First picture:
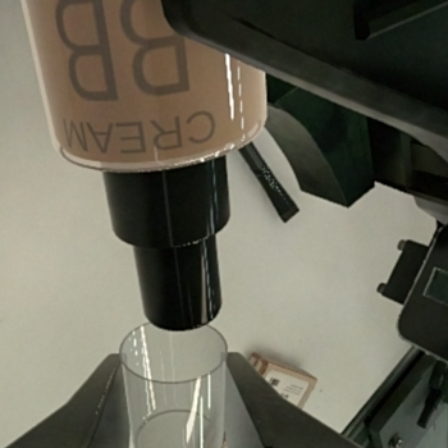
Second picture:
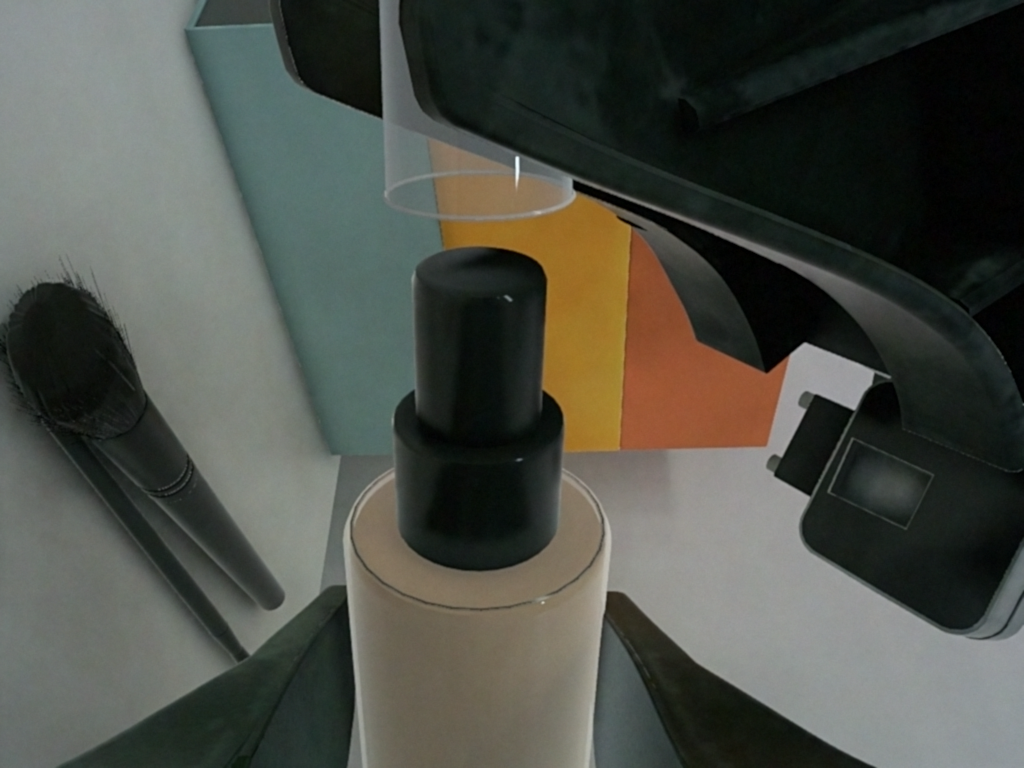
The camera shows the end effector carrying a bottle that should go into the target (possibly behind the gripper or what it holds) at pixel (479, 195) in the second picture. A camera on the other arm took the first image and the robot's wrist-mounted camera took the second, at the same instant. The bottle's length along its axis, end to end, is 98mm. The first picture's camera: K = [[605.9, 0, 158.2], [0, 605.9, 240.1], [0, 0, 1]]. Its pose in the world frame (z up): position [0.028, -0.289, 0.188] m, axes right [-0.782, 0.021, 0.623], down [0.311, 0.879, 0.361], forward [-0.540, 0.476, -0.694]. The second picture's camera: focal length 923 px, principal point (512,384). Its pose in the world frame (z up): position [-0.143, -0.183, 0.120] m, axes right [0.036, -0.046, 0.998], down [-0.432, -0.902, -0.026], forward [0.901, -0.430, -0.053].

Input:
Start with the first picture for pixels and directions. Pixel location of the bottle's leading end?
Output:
(183,310)

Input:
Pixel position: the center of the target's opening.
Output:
(173,347)

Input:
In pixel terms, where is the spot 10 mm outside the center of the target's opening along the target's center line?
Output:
(171,306)

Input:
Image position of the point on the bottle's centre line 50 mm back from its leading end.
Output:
(150,63)

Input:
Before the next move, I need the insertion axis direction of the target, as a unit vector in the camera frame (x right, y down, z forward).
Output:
[0.05, 0.90, 0.44]

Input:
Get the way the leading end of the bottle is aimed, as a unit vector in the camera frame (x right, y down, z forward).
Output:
[0.13, 0.88, 0.46]

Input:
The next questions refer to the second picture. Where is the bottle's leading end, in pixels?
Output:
(480,267)

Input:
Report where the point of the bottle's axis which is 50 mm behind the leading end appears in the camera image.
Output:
(477,585)

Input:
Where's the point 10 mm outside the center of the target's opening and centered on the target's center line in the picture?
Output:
(480,276)

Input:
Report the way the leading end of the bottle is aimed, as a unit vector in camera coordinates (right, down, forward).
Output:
[0.02, -0.86, -0.50]

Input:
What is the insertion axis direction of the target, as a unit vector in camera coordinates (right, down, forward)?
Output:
[0.00, -0.90, -0.43]

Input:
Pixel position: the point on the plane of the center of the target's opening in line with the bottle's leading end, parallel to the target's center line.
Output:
(479,201)

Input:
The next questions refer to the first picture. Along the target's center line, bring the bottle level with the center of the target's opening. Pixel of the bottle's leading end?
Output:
(184,342)

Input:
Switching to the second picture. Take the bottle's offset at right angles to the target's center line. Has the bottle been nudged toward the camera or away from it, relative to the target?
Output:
Toward it

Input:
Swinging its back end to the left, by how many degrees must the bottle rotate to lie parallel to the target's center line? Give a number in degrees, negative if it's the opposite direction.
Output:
-1

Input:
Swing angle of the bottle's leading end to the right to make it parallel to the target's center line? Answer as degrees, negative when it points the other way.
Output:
-1

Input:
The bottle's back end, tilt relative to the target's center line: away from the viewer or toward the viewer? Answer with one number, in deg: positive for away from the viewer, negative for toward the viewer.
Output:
5

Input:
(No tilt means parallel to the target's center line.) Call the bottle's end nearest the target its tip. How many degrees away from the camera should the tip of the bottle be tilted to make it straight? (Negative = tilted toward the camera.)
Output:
5°

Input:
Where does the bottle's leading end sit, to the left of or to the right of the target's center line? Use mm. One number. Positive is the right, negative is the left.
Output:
0.0

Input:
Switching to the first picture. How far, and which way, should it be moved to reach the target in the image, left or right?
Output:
2.4 mm left
